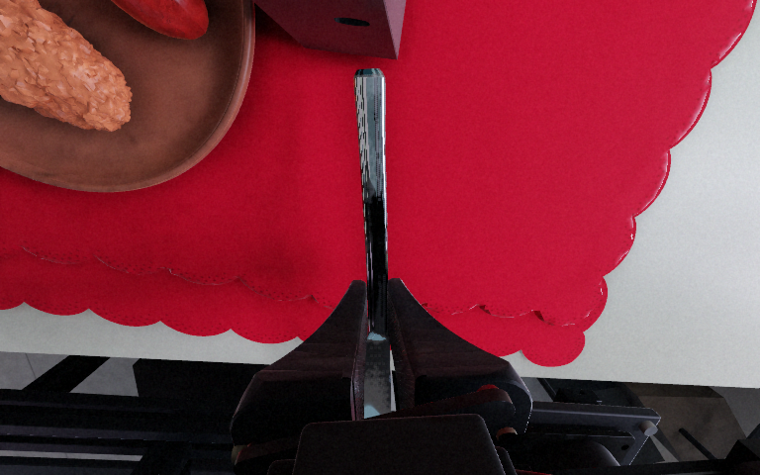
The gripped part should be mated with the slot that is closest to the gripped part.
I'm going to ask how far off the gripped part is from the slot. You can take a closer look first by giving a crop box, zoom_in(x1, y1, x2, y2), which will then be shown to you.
zoom_in(300, 0, 510, 210)
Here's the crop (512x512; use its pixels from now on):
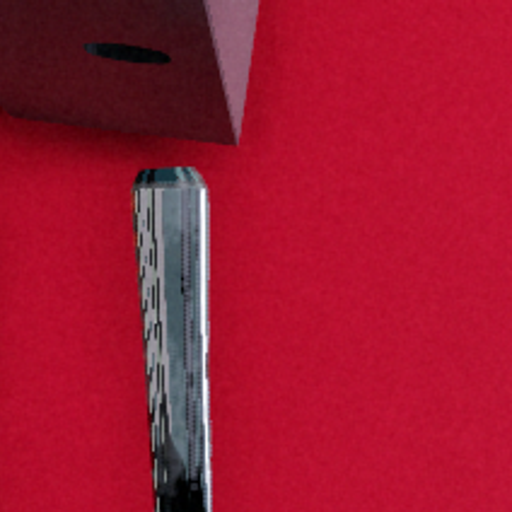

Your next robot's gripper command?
Tilt the gripped part's rear end 10° left and 3° to the near side, pivoting on its leading end. Move the gripped part 6.9 mm left and 2.3 mm to the far side. Then push it straight in.
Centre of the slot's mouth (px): [127, 53]
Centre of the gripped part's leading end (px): [168, 169]
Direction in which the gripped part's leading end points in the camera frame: [-0.02, -0.92, -0.39]
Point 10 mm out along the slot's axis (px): [118, 142]
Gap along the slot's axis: 12.5 mm
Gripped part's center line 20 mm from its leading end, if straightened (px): [150, 328]
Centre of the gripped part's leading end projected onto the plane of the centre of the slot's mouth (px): [181, 57]
